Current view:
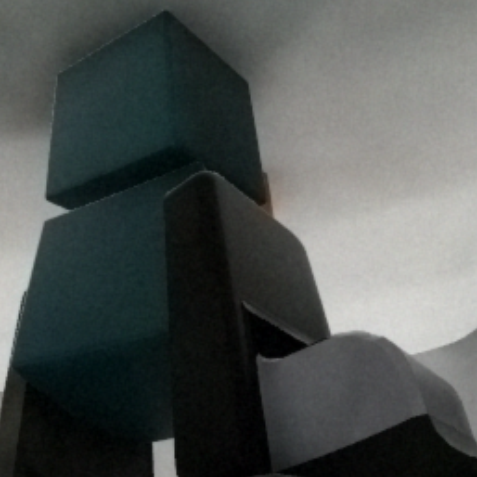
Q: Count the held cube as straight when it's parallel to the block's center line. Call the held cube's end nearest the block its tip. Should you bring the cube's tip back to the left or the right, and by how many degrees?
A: The left, 2°

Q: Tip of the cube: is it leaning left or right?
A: Right.

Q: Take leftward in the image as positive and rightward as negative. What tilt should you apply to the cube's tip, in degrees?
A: 2°

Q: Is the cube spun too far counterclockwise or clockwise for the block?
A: Clockwise

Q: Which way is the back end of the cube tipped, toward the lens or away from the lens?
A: Toward the lens

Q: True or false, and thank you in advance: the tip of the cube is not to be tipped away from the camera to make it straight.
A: True

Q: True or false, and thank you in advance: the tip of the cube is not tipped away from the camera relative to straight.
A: False

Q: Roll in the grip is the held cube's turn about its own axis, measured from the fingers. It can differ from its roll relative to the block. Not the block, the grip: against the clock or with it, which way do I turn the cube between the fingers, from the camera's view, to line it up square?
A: against

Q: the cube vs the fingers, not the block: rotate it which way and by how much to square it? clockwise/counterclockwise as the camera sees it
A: counterclockwise, 15°

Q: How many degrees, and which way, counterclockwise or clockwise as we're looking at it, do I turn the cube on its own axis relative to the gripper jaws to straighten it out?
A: 15 degrees counterclockwise
